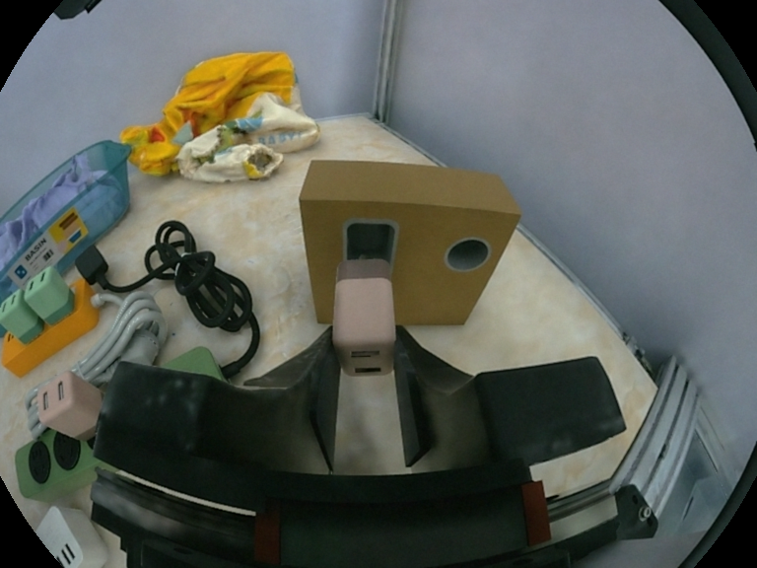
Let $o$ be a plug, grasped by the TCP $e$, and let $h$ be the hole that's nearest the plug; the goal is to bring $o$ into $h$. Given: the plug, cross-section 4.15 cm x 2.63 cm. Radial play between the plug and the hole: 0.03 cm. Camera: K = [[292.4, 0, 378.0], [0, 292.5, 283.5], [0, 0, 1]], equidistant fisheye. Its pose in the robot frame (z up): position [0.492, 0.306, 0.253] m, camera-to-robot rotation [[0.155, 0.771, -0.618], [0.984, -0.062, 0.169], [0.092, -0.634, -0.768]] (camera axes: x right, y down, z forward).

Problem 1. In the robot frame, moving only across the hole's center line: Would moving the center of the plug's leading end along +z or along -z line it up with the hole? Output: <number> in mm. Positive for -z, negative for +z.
-1.2
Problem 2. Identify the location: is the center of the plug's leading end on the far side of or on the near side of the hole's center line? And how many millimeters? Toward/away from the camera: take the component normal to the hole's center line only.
1.1 mm to the far side
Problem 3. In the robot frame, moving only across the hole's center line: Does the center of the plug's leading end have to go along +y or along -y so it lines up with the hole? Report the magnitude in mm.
2.5 mm +y
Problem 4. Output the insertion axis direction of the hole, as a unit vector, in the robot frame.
[-0.99, 0.13, 0.00]
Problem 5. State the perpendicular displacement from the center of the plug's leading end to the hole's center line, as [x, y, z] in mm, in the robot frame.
[0.3, 2.5, 1.2]
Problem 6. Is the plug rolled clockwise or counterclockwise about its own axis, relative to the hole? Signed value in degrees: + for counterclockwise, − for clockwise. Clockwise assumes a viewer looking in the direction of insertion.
6
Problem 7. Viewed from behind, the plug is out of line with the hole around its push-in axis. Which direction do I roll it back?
Clockwise
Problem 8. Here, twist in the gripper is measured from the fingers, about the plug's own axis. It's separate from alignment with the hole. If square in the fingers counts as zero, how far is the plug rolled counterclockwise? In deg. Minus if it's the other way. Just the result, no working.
1
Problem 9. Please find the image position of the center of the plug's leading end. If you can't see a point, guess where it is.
(365, 262)
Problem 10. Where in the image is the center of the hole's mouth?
(369, 251)
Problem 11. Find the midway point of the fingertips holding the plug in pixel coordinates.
(365, 321)
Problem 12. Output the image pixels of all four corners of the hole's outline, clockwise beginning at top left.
(346, 222), (396, 224), (388, 275), (346, 274)
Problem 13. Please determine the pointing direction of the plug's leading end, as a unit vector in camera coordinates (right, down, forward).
[-0.04, -0.78, 0.63]
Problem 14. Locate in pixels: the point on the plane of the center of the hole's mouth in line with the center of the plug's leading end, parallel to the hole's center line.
(365, 252)
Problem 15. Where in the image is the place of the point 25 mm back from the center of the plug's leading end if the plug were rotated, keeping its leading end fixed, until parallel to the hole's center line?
(365, 297)
